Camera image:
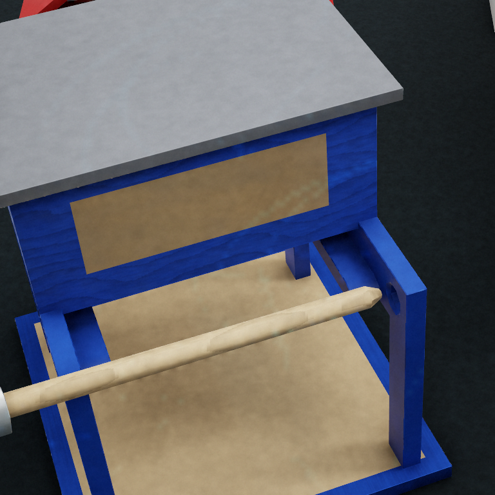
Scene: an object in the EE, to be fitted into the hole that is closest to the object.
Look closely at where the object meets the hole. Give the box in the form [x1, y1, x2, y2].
[300, 230, 430, 360]
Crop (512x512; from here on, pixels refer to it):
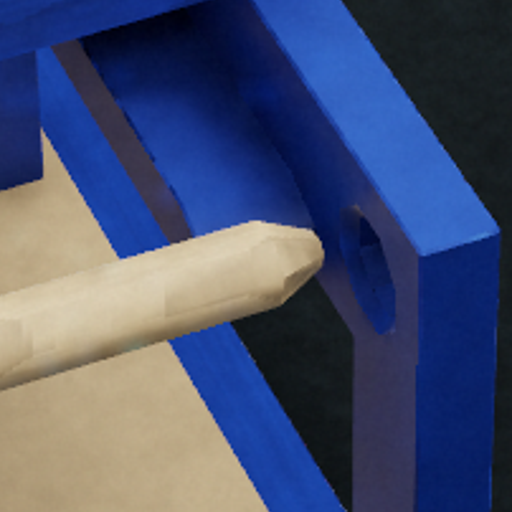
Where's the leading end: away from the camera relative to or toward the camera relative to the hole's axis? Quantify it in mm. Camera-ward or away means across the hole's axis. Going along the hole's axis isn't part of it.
Away, 3 mm
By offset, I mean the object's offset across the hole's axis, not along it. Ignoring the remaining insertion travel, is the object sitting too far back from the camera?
Yes.
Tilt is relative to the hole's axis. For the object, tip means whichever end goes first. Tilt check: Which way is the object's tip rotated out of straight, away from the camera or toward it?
The tip is rotated 12° away from the camera.
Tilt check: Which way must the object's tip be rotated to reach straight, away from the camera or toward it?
The tip must be rotated 12° toward the camera.
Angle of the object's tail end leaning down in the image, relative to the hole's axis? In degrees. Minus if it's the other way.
0
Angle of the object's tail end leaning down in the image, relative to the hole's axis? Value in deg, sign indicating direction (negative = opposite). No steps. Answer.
0
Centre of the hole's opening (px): (368, 269)
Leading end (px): (315, 248)
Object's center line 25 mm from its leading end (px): (77, 320)
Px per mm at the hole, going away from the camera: 3.3
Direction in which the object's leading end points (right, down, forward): [0.89, -0.24, 0.38]
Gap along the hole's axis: 3 mm
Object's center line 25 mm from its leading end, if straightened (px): (60, 328)
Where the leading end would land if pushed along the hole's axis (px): (347, 238)
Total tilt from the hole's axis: 12°
